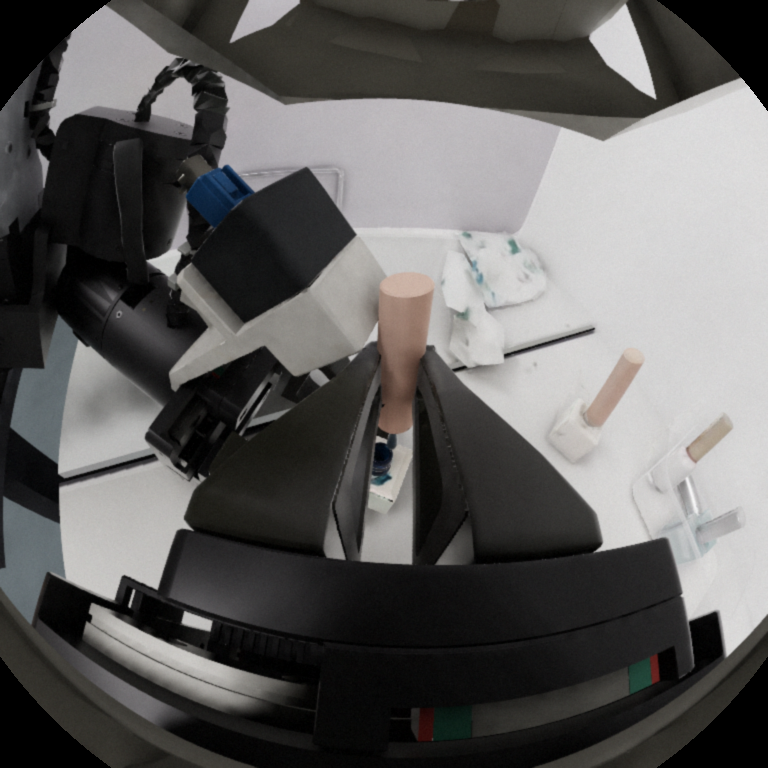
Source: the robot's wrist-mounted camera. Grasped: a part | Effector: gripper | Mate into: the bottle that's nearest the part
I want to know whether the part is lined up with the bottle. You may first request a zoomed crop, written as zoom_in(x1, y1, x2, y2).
zoom_in(330, 400, 430, 500)
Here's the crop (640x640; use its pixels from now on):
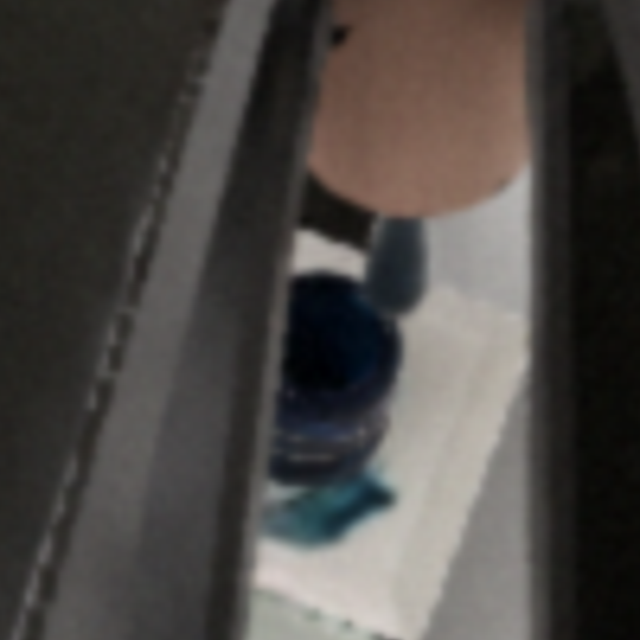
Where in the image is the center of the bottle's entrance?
(325, 338)
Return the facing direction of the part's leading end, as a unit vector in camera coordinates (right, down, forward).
[-0.03, 0.62, 0.79]
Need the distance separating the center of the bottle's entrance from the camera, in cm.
14.5 cm
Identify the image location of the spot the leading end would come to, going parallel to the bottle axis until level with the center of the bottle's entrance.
(391, 307)
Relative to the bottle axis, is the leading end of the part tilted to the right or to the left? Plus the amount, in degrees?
8° right
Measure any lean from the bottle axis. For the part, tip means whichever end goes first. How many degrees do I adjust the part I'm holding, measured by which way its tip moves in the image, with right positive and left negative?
-8°
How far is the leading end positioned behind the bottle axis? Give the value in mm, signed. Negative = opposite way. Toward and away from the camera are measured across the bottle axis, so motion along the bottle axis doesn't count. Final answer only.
4.1
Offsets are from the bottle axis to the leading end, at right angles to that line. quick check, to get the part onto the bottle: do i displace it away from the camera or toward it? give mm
toward the camera, 4.1 mm
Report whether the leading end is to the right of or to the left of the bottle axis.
right
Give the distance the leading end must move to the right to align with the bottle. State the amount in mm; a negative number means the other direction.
-3.5
